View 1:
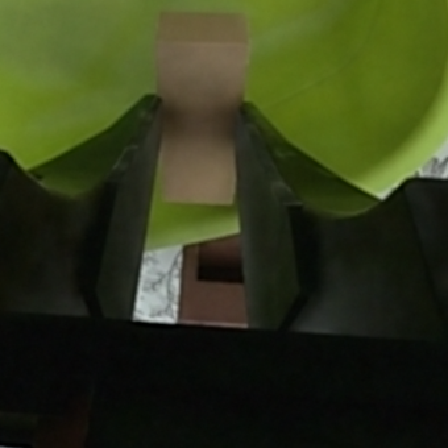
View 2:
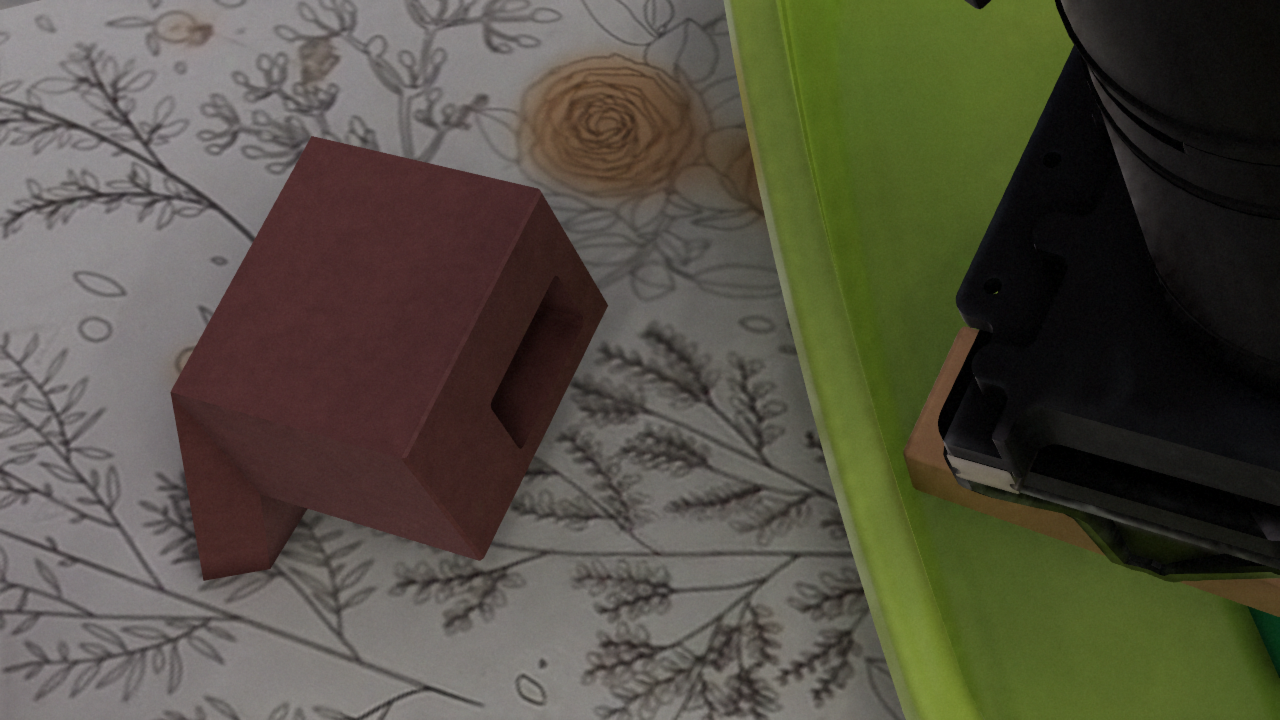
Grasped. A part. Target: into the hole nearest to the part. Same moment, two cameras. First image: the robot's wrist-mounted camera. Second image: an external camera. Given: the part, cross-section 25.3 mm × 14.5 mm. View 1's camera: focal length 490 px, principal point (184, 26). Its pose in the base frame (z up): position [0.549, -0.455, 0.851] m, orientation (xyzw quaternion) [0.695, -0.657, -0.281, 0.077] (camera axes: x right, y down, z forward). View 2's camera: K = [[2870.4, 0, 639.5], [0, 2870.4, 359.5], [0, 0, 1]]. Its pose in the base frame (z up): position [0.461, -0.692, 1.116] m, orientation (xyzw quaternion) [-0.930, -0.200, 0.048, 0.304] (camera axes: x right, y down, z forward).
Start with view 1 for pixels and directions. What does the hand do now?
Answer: Swing the part's tail end 7° toward the camera, pivoting on its leading end. Shift the part 11.3 mm right and 2.0 mm toward the camera. Then slide it straight in.
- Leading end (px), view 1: (197, 186)
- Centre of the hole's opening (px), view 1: (224, 263)
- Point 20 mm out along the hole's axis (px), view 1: (225, 247)
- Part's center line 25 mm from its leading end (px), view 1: (199, 143)
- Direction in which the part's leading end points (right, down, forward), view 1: [0.00, 0.78, 0.62]
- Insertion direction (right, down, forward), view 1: [0.04, 0.71, 0.71]
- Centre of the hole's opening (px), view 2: (538, 362)
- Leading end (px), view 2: (935, 406)
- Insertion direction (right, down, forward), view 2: [-0.87, -0.22, 0.45]
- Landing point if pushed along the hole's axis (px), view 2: (568, 313)
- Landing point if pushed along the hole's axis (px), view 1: (200, 258)
